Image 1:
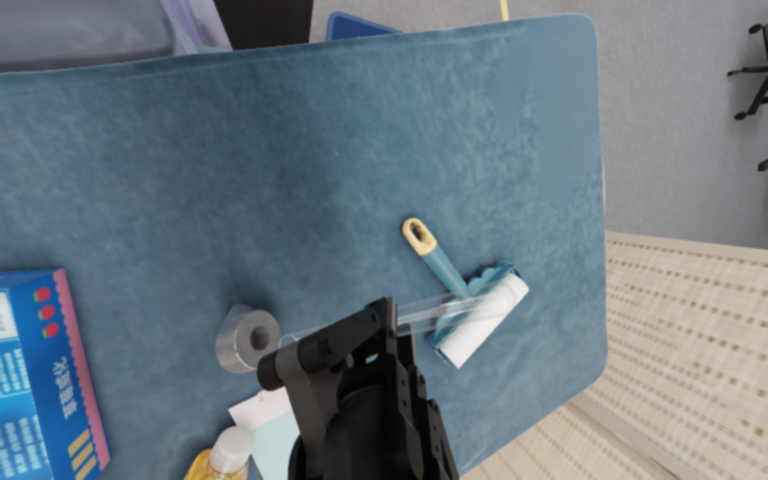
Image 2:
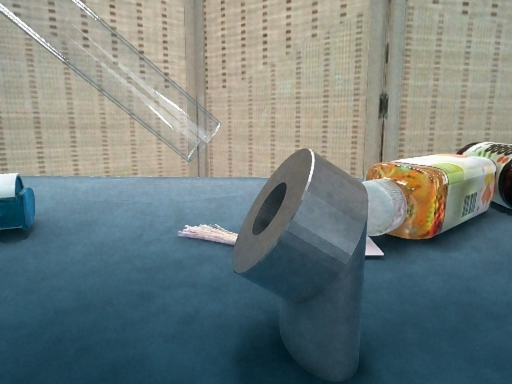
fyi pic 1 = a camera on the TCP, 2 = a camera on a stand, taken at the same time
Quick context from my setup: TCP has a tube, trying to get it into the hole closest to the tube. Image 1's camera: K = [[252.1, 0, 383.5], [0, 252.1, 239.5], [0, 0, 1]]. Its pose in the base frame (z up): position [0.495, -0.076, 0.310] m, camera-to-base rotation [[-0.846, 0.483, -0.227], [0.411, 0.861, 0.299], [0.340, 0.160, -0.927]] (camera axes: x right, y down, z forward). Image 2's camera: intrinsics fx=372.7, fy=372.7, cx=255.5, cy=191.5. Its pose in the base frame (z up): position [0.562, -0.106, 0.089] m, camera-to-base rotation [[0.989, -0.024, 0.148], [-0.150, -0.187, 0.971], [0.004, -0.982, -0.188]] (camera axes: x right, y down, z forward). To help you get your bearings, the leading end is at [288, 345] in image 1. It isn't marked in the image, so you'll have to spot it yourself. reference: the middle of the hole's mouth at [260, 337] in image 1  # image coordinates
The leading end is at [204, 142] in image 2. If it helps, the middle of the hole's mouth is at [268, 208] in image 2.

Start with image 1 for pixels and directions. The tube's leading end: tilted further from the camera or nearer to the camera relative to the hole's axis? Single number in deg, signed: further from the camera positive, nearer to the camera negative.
+10
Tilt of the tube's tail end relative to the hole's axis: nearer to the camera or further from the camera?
Nearer
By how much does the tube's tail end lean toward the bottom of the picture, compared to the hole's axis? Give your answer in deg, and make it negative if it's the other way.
+1
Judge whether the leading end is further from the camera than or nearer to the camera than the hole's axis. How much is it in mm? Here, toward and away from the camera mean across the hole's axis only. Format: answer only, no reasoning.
0.7 mm nearer
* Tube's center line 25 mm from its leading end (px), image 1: [306, 341]
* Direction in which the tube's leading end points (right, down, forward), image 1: [-0.82, 0.34, 0.46]
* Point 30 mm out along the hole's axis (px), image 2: [200, 168]
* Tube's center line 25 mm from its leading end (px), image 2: [152, 98]
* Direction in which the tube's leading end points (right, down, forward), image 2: [0.73, 0.60, 0.32]
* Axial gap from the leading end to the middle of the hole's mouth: 33.0 mm
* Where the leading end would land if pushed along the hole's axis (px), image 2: [274, 185]
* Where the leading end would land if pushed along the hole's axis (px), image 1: [261, 352]
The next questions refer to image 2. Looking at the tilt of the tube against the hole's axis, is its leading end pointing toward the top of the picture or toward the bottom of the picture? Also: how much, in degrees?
8° down
